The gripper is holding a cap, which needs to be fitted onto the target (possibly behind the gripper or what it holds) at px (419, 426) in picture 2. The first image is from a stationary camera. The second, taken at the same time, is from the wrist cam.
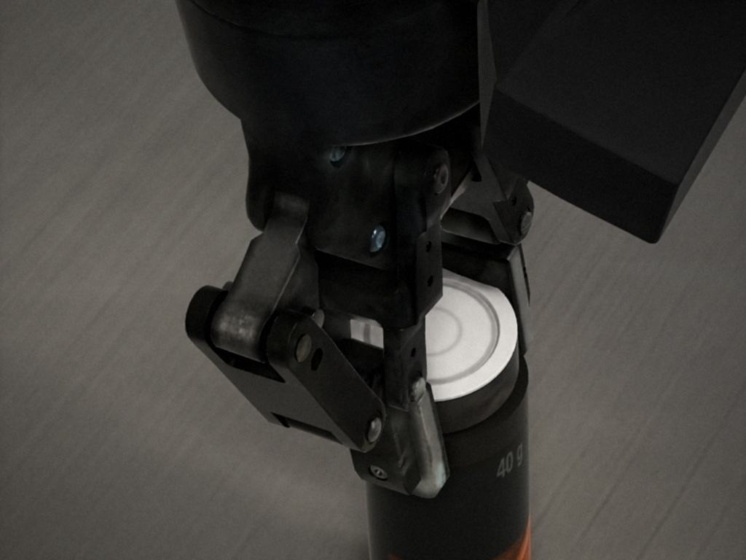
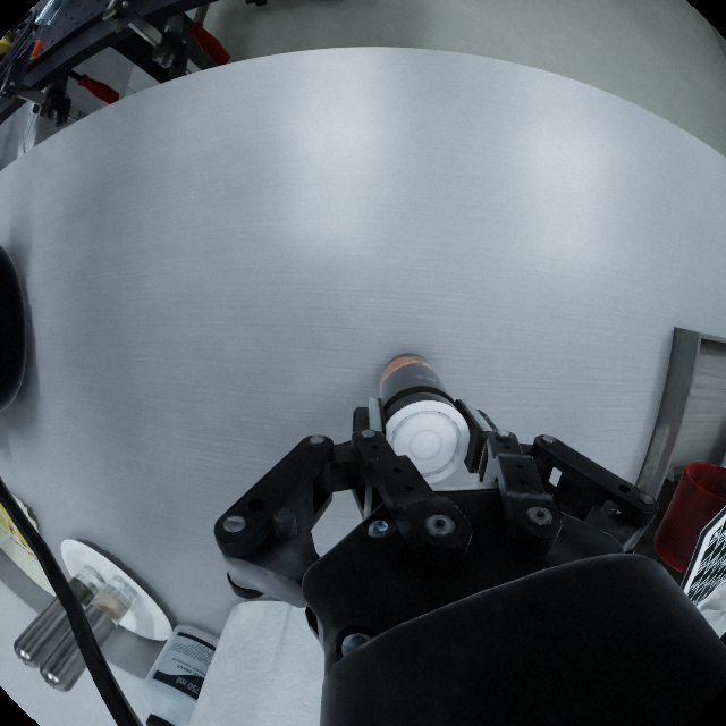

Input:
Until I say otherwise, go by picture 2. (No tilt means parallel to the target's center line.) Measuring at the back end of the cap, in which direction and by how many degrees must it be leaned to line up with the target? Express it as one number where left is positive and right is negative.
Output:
+4°
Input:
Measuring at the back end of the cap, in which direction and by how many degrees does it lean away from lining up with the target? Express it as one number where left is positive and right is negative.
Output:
-4°
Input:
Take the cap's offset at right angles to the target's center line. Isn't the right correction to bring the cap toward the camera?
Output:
Yes
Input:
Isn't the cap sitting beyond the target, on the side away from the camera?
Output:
Yes
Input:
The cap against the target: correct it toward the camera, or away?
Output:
toward the camera
